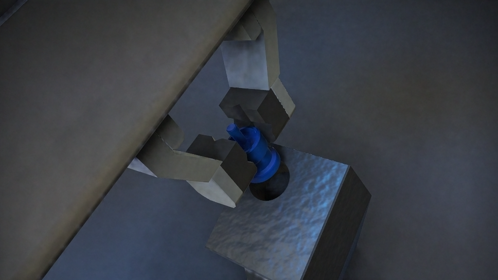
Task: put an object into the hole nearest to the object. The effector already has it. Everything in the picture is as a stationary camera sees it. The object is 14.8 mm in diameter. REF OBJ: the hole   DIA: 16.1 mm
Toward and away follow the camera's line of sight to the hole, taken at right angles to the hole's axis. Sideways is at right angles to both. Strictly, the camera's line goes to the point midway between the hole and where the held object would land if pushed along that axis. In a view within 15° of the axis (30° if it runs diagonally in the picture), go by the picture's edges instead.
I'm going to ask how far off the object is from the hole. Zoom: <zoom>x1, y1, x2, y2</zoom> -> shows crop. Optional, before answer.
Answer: <zoom>210, 80, 350, 220</zoom>
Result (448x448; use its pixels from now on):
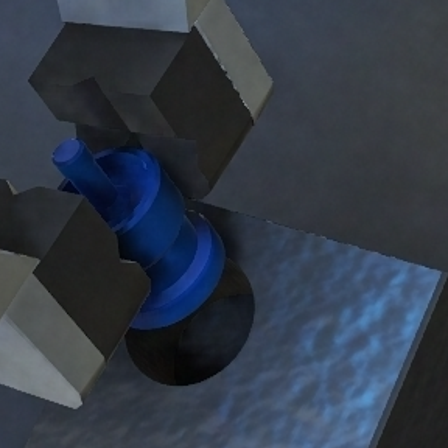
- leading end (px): (167, 276)
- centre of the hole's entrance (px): (188, 317)
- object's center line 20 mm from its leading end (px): (80, 164)
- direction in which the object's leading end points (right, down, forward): [0.47, 0.61, 0.63]
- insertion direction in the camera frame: [0.45, 0.42, 0.79]
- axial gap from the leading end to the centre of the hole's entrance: 3.3 mm
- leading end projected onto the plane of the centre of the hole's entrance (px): (179, 287)
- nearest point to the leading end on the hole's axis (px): (175, 306)
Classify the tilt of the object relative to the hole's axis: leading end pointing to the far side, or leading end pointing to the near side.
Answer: near side
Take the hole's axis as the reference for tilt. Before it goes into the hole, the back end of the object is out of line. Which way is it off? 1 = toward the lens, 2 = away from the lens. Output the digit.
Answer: 2
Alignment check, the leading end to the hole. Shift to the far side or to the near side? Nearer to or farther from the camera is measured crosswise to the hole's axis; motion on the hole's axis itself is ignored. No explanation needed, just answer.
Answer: near side
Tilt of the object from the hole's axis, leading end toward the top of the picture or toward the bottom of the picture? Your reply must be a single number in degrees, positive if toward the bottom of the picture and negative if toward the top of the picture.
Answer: +8
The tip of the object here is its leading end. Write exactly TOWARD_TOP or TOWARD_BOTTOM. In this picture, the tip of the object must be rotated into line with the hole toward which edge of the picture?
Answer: TOWARD_TOP
